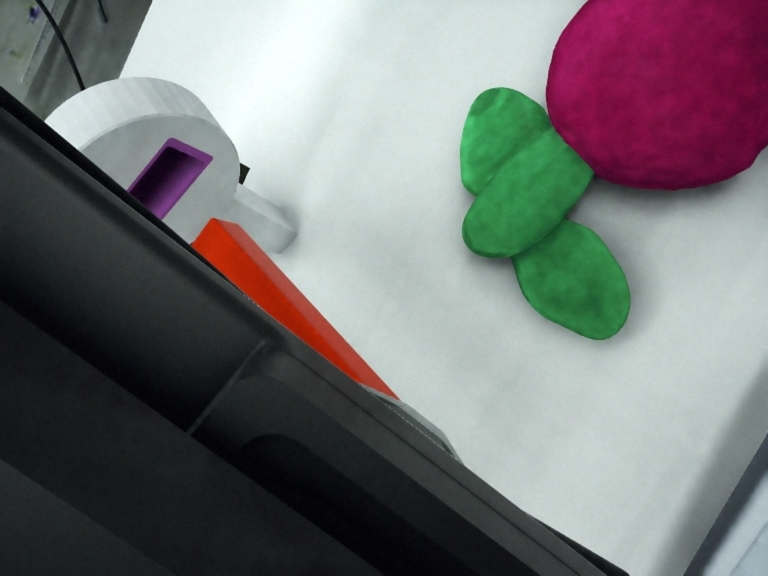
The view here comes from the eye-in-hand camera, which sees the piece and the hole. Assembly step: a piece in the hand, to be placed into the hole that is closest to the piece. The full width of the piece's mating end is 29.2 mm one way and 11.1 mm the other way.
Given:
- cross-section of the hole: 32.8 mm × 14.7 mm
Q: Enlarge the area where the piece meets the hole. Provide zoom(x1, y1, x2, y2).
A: zoom(0, 30, 290, 320)
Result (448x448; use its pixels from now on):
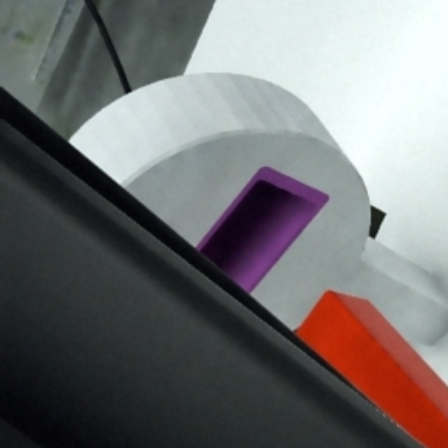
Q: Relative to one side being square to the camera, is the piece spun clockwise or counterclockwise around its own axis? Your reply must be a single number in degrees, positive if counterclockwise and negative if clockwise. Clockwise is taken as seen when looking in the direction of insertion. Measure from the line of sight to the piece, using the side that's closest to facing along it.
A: 27
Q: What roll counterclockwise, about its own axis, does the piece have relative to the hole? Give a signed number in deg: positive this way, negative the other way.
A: 1
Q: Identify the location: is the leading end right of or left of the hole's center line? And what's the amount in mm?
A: 0 mm
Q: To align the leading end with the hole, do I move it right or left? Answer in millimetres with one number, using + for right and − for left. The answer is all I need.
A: 0
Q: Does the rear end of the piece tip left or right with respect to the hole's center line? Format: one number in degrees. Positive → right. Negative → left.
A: 7
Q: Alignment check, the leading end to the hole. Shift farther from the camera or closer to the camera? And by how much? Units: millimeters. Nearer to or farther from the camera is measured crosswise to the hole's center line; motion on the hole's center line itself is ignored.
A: Farther, 4 mm
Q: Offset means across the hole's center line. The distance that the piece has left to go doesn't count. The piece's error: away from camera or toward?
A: Toward the camera.
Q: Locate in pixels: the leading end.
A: (298, 359)
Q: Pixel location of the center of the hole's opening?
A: (235, 257)
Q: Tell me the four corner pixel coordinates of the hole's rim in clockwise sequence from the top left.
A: (258, 177), (318, 205), (215, 328), (150, 311)
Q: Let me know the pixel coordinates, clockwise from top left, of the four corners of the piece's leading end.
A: (325, 286), (368, 297), (274, 424), (227, 421)
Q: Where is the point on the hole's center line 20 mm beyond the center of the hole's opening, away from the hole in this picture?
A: (281, 331)
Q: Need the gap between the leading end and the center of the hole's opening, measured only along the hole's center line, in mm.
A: 30 mm
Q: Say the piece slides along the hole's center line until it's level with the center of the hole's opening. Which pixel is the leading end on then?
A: (227, 245)
